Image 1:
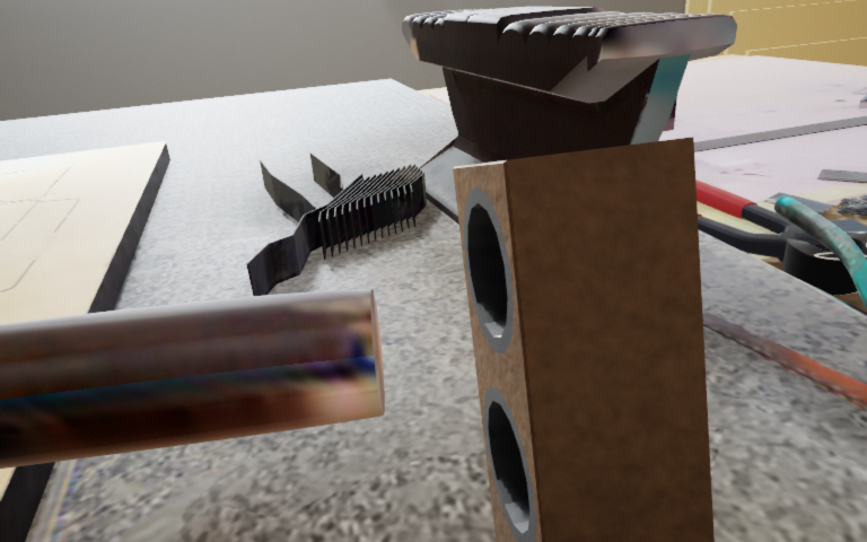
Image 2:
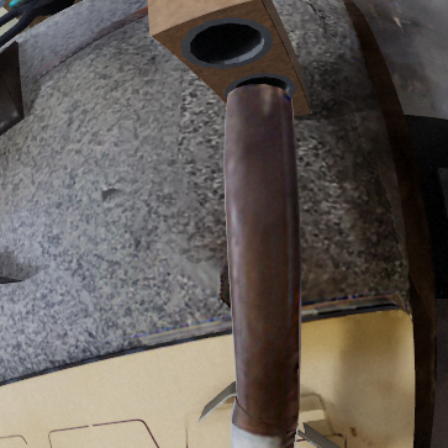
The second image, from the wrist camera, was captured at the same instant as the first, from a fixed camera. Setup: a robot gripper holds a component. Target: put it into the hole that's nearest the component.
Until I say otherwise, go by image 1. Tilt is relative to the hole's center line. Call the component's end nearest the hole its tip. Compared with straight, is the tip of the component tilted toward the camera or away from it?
The tip is tilted 6° toward the camera.

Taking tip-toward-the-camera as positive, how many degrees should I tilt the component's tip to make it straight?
-6 degrees

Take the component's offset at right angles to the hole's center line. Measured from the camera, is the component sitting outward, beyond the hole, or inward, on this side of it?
Inward

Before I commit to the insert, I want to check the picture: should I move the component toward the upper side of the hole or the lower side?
Move it toward the upper side in the picture.

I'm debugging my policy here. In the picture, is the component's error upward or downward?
Downward

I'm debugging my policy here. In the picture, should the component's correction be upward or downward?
Upward

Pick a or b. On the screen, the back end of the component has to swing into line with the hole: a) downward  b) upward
a

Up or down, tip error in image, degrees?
Down 3°
